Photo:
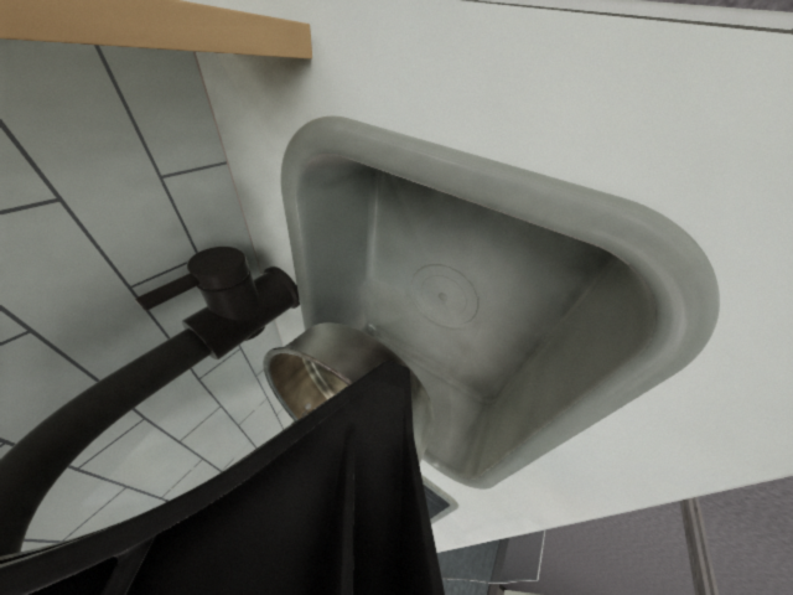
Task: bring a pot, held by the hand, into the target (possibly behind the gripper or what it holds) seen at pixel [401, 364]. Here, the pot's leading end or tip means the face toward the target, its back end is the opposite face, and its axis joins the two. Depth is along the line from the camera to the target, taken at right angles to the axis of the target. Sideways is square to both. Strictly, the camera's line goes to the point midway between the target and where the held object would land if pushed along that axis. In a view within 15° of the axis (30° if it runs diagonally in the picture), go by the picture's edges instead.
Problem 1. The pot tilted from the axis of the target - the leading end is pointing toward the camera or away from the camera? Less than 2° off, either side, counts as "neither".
away
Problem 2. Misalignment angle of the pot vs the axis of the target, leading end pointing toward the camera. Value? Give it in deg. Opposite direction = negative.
-4
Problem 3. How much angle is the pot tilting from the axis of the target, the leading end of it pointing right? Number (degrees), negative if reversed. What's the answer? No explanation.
-1
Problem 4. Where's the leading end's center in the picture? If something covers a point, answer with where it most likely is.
(366, 381)
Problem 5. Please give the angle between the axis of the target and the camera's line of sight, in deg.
59°
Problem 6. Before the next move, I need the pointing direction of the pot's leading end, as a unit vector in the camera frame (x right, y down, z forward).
[0.50, -0.51, 0.70]
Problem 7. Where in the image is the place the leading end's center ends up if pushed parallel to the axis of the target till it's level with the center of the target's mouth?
(388, 354)
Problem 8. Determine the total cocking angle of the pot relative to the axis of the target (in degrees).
4°
